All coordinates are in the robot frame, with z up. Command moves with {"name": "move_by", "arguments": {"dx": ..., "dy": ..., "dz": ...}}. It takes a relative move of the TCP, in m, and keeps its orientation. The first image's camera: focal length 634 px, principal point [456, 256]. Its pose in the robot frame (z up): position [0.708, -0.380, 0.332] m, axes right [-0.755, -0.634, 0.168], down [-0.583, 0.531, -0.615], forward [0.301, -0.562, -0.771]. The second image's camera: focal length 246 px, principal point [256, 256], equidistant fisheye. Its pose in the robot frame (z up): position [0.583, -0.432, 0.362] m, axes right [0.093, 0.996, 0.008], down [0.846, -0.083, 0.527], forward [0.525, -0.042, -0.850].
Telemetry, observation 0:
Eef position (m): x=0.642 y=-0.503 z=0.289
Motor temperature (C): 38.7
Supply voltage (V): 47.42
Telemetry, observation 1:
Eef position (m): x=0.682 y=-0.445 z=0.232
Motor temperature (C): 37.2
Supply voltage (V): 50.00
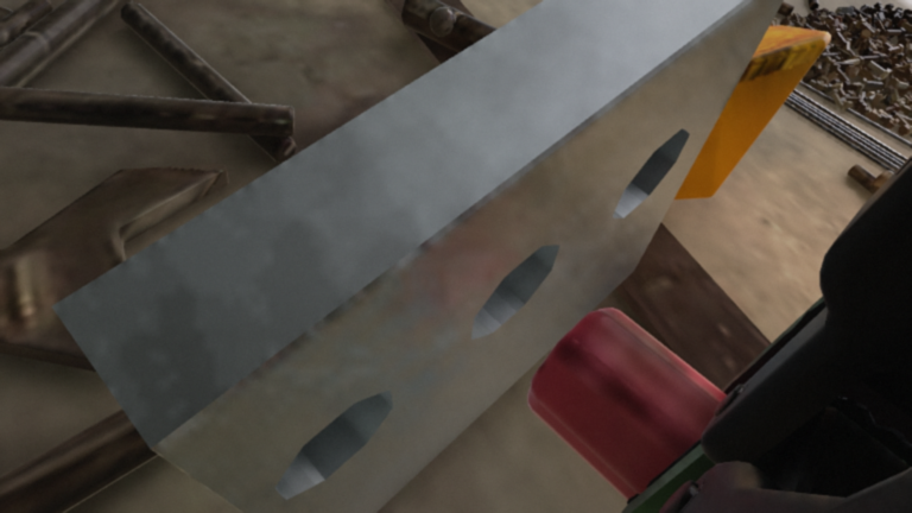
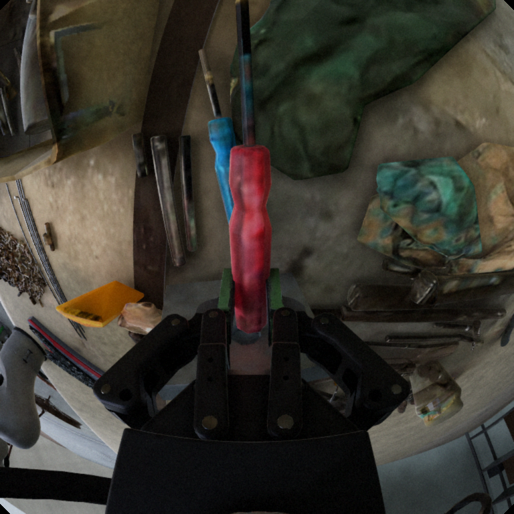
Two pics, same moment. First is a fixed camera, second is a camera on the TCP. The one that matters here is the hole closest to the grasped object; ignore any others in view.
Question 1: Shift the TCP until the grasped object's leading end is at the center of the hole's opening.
{"name": "move_by", "arguments": {"dx": 0.015, "dy": -0.006, "dz": -0.003}}

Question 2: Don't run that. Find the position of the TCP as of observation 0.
x=0.642 y=-0.503 z=0.289

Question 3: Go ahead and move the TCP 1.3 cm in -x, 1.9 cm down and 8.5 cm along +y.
{"name": "move_by", "arguments": {"dx": -0.013, "dy": 0.085, "dz": -0.019}}
